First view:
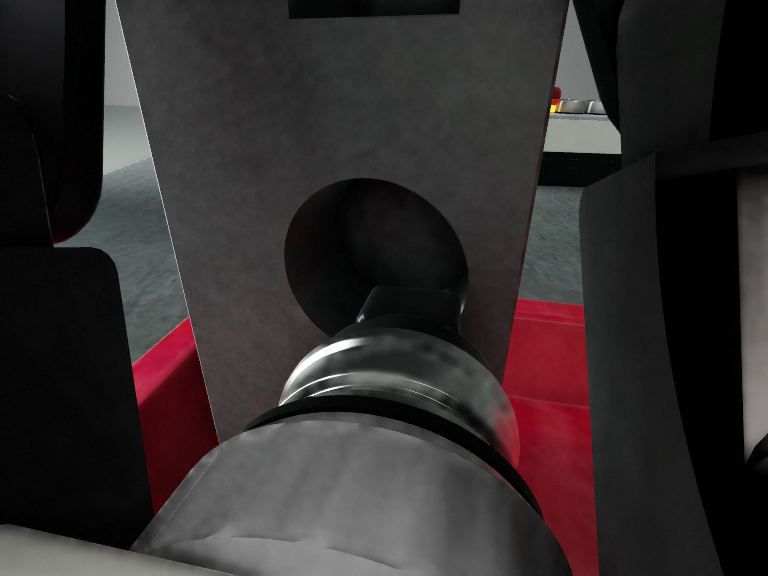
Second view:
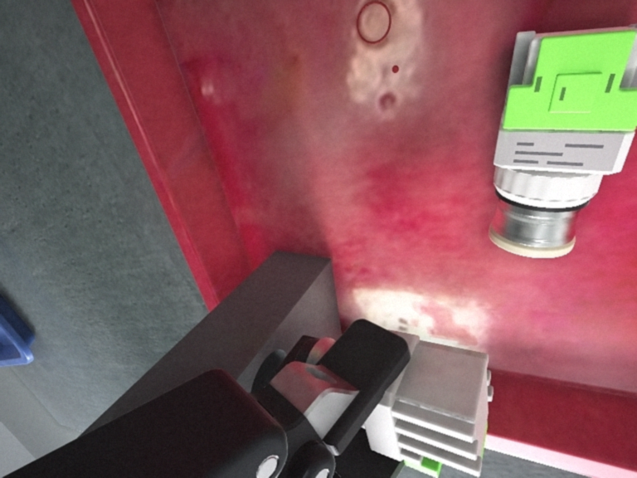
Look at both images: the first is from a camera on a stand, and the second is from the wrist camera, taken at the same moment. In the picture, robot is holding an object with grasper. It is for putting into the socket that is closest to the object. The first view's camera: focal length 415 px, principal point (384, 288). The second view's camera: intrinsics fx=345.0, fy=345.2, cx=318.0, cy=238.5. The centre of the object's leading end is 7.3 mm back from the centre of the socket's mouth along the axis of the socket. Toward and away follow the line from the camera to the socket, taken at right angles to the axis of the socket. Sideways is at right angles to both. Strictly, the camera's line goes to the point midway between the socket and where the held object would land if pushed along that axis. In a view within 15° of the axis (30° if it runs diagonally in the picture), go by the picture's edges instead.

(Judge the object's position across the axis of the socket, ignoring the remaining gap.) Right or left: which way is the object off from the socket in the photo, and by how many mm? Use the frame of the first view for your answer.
Right, 11 mm
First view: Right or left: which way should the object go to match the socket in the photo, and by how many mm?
Left, 11 mm
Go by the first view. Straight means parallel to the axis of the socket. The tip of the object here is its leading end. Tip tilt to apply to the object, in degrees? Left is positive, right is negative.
-4°
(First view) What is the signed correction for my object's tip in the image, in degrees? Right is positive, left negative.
4°
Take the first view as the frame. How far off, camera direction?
4 mm too far from the camera.
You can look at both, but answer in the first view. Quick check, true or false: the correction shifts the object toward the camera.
True
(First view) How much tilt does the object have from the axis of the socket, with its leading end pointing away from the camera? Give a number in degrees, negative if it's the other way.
6
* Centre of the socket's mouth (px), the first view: (370, 275)
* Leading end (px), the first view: (412, 357)
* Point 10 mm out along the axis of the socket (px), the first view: (345, 308)
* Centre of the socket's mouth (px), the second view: (271, 384)
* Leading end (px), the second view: (292, 360)
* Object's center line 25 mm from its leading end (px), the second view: (346, 376)
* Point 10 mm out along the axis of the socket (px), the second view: (291, 391)
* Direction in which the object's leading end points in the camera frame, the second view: [-0.84, -0.04, 0.54]
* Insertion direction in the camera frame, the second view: [-0.89, -0.11, 0.45]
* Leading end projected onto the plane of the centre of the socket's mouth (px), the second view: (277, 356)
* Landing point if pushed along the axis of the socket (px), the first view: (423, 330)
